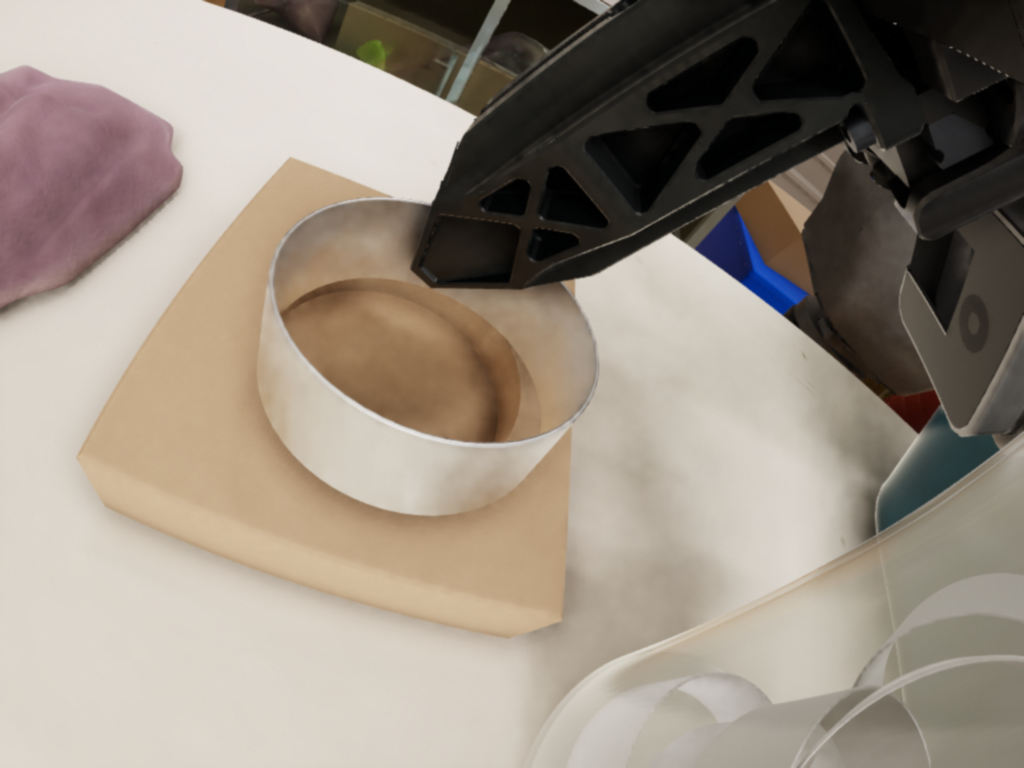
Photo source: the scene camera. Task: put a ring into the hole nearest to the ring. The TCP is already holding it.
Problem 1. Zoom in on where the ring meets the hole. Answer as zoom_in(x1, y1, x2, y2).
zoom_in(130, 188, 710, 768)
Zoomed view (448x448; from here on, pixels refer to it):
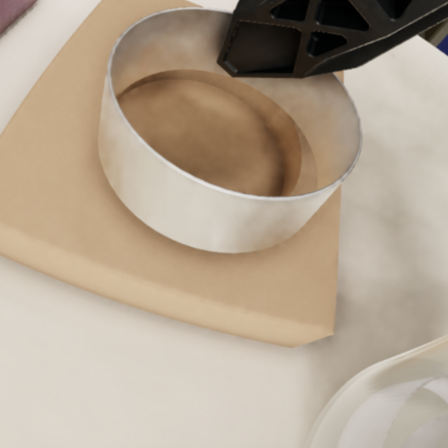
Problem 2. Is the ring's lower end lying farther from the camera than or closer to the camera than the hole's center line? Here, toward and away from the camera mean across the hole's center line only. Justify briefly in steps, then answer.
Lower end at (215, 145), hole at (206, 128)
Gap along the axis ≈ 8.9 mm
Pushed straight in, it lands at (203, 168)
Its miss has a component of 36.5 px closer to the camera
Scale that way ≈ 3.48 px/mm
Offset = 36.5 / 3.48 = 10.5 mm
So: Closer
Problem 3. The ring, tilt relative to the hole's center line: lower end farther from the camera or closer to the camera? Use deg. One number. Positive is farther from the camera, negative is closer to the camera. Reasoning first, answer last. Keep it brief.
If it were straight, the ring would be seen about 39° from end-on
It's seen about 43° from end-on
Its top leans 43 - 39 = 4° farther from the camera, so its lower end points closer to the camera
So: -4
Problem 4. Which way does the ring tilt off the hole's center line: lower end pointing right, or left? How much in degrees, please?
Right, 2 degrees
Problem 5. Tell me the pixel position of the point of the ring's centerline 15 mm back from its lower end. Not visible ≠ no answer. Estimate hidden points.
(240, 92)
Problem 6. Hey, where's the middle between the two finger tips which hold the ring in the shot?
(228, 60)
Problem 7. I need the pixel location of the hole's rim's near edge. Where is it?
(163, 215)
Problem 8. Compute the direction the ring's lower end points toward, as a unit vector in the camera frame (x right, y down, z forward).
[-0.42, 0.62, 0.66]
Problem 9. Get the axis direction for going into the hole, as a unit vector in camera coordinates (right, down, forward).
[-0.44, 0.54, 0.71]
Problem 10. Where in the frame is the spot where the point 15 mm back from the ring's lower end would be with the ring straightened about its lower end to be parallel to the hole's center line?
(241, 98)
